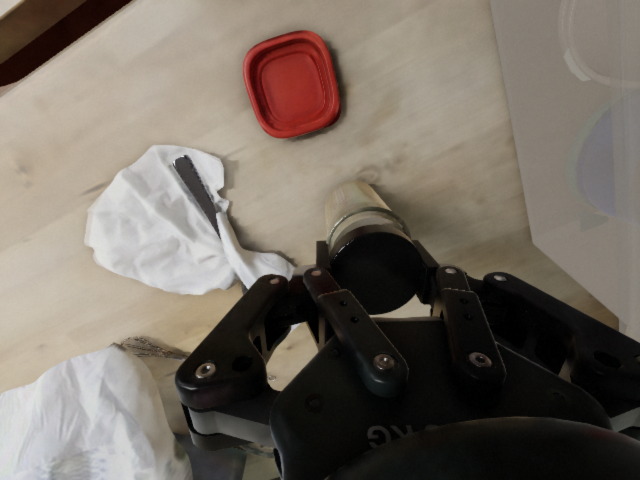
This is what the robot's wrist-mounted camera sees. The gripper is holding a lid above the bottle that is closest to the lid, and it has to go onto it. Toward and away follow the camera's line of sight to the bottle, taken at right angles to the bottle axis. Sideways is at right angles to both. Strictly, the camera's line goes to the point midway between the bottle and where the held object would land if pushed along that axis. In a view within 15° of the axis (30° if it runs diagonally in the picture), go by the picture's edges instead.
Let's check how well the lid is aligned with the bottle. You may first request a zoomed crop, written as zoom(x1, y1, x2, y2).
zoom(290, 190, 440, 340)
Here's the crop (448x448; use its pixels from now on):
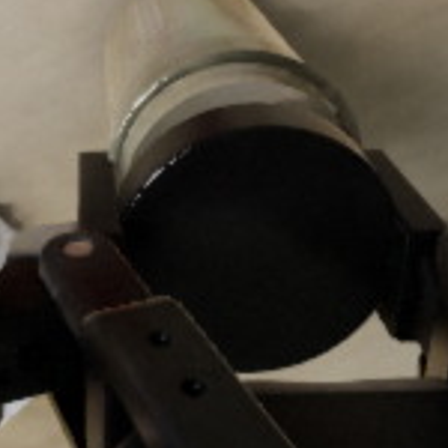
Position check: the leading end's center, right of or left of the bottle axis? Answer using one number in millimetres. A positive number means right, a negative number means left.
-1.8
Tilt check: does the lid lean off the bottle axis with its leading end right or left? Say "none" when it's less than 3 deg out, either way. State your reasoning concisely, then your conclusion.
Leading end at (245, 227)
10 mm back along its center line: (255, 255)
If it were straight, that would be at (255, 255)
The difference has a component of 0.4 px left
At about 5.8 px/mm, that's 0.4 / 5.8 = 0.1 mm
Its rear end leans asin(0.1 / 10) = 1° that way, so its leading end points right
Answer: none
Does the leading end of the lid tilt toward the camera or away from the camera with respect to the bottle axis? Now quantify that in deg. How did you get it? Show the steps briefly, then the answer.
If it were straight, the lid would be seen about 30° from end-on
It's seen about 31° from end-on
Its rear end leans 31 - 30 = 1° away from the camera, so its leading end points toward the camera
Answer: toward, 1 deg
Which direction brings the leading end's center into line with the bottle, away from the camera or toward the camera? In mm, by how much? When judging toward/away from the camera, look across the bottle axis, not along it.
toward, 4.5 mm
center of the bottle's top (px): (243, 195)
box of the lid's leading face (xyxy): [111, 102, 380, 337]
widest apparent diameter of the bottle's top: 244 px
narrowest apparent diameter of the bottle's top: 211 px
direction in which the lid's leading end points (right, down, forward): [-0.01, -0.40, 0.92]
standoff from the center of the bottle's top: 3.5 mm
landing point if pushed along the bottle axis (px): (241, 218)
